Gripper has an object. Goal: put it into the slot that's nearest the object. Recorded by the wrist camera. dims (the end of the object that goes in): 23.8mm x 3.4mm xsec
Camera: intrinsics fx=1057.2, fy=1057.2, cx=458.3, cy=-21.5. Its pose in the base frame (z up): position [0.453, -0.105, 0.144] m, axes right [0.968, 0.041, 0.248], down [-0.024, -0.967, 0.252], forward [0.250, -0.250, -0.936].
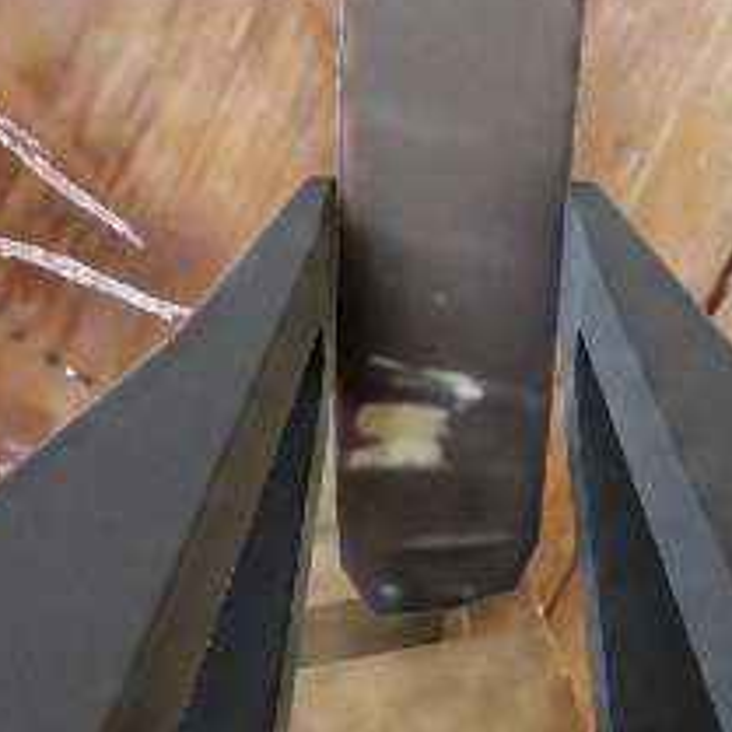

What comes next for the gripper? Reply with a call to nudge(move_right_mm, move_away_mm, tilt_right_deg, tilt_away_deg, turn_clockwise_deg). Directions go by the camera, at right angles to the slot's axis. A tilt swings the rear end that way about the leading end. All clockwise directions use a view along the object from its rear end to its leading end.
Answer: nudge(-10.0, -0.2, 0, 0, -5)
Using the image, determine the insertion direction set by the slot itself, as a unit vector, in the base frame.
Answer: [0.00, -1.00, 0.00]
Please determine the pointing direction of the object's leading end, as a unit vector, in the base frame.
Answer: [0.00, -1.00, 0.00]
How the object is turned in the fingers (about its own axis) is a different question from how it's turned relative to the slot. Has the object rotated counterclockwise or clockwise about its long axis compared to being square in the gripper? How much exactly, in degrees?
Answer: 9° counterclockwise
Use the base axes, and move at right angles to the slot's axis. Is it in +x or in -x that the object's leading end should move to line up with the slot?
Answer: -x
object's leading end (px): (433, 606)
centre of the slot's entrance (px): (344, 629)
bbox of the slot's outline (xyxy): [216, 585, 468, 680]
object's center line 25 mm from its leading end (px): (441, 415)
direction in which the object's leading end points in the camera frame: [-0.04, 0.97, 0.25]
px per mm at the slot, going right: 8.8
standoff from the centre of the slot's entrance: 3.0 mm
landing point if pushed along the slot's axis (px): (432, 627)
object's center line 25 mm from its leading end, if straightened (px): (441, 415)
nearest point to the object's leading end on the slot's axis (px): (345, 607)
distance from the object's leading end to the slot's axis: 10.0 mm
